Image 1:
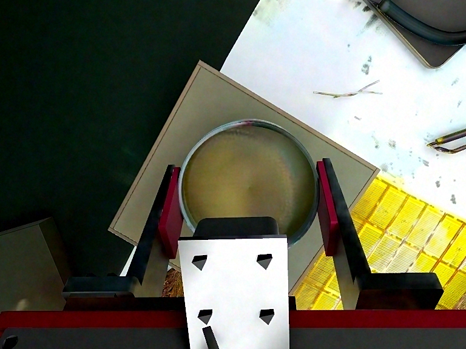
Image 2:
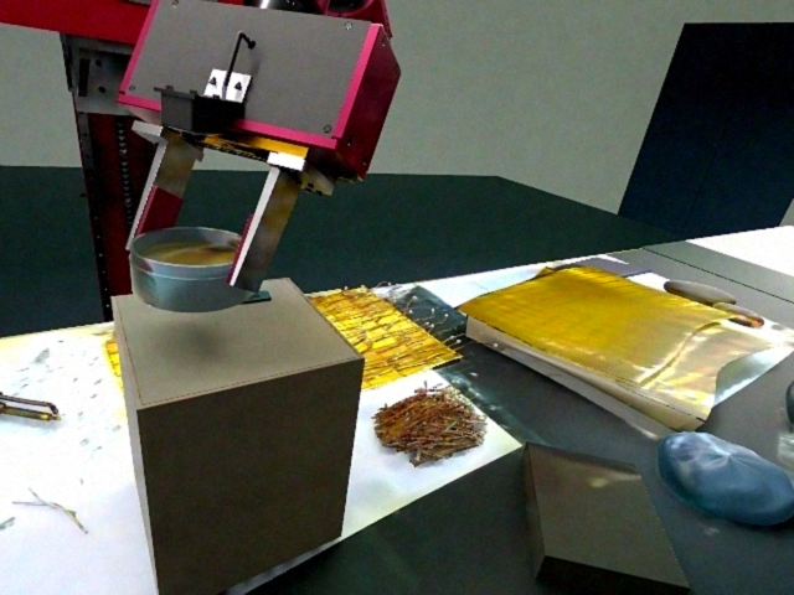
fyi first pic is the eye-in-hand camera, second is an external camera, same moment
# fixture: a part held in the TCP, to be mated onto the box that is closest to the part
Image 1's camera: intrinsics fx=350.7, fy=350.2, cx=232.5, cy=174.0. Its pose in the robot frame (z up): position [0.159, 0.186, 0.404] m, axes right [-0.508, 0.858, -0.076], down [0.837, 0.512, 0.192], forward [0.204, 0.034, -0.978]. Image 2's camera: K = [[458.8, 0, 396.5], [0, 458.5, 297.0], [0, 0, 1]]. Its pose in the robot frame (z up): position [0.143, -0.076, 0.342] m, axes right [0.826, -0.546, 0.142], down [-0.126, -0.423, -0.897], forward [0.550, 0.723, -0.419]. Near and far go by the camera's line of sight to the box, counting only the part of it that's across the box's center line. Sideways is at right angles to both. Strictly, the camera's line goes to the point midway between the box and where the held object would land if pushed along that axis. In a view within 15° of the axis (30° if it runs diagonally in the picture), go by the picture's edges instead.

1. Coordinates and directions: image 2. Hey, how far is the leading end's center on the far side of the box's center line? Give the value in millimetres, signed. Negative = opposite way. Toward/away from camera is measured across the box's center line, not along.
-8

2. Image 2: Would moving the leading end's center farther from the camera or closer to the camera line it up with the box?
Farther
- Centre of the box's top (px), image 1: [237, 201]
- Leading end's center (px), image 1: [249, 180]
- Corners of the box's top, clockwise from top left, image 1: [199, 58], [382, 169], [271, 326], [106, 230]
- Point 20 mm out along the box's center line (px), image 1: [235, 210]
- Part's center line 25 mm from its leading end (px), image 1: [248, 192]
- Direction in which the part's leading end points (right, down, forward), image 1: [0.08, -0.21, 0.97]
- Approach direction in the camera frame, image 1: [0.08, -0.19, 0.98]
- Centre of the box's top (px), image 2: [233, 325]
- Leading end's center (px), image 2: [196, 288]
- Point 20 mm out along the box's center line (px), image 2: [232, 299]
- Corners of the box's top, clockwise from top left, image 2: [110, 296], [288, 277], [366, 357], [135, 410]
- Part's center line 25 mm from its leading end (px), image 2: [195, 250]
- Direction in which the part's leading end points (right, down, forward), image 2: [-0.15, 0.90, 0.40]
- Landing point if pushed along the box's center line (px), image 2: [198, 333]
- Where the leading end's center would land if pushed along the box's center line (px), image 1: [251, 170]

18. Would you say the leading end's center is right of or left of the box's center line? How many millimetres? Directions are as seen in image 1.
Right, 9 mm

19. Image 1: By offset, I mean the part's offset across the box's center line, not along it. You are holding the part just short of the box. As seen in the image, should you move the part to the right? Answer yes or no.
No
